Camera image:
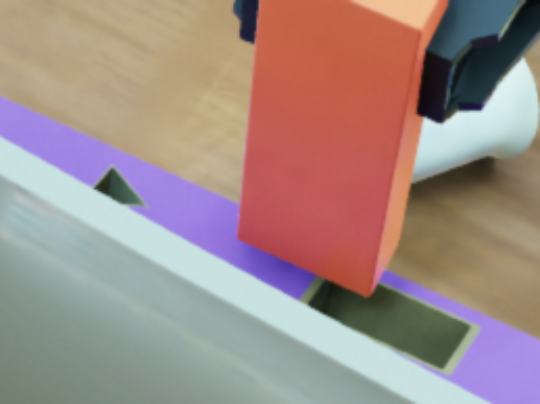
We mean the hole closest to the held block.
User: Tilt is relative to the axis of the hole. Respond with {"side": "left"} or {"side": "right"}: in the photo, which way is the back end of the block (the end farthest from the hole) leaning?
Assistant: {"side": "left"}
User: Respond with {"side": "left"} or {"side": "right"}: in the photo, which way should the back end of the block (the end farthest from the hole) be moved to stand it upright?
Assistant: {"side": "right"}
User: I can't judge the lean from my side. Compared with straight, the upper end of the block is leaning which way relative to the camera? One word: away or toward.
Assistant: toward
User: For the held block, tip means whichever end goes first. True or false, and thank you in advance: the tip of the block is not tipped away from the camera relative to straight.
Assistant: False
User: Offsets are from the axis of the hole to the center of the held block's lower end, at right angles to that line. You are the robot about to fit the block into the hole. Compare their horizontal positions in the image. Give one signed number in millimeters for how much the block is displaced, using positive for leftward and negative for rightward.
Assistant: +16.6 mm
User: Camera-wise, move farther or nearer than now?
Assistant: Nearer
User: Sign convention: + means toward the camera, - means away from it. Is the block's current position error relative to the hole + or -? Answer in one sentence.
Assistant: The error is -.
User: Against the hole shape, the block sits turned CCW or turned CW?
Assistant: CCW
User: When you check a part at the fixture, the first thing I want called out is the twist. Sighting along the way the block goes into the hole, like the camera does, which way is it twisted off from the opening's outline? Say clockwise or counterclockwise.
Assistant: counterclockwise
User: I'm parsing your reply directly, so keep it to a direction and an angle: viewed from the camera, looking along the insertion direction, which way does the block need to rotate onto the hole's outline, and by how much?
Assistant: clockwise 2°
